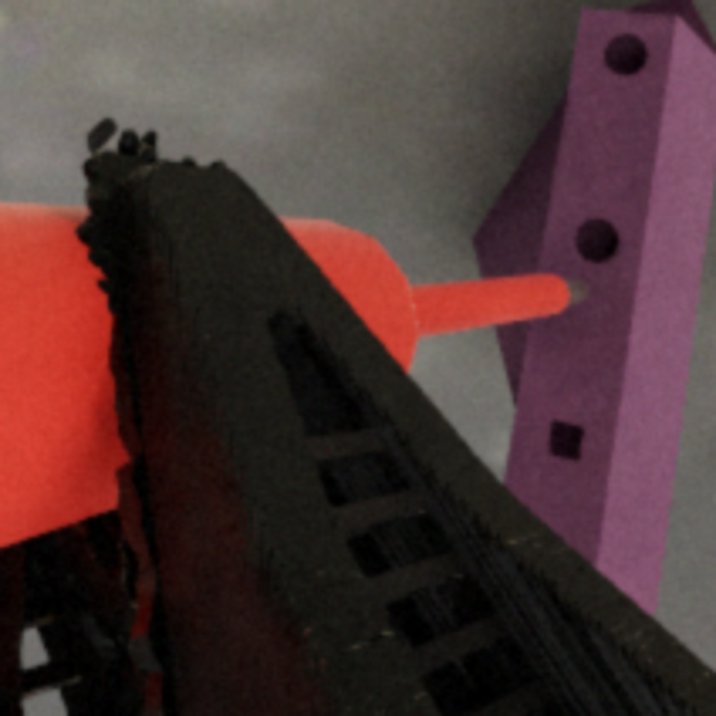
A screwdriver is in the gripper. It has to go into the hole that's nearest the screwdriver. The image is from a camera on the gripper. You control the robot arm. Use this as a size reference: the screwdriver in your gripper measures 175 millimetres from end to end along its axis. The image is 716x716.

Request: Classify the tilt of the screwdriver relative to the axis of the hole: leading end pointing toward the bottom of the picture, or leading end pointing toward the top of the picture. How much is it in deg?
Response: 8° up
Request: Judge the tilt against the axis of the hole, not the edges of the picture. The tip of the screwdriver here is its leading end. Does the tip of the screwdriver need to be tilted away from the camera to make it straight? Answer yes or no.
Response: no
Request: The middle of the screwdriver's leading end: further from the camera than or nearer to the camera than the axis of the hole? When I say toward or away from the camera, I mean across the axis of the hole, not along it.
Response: Nearer
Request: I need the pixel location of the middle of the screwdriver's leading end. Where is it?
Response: (578, 290)
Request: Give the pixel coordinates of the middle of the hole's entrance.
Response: (596, 240)
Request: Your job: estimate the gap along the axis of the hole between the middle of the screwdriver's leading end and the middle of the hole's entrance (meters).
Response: 0.0062
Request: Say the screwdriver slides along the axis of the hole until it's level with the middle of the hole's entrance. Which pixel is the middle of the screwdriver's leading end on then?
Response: (591, 295)
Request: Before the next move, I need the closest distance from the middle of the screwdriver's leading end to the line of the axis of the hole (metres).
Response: 0.0087
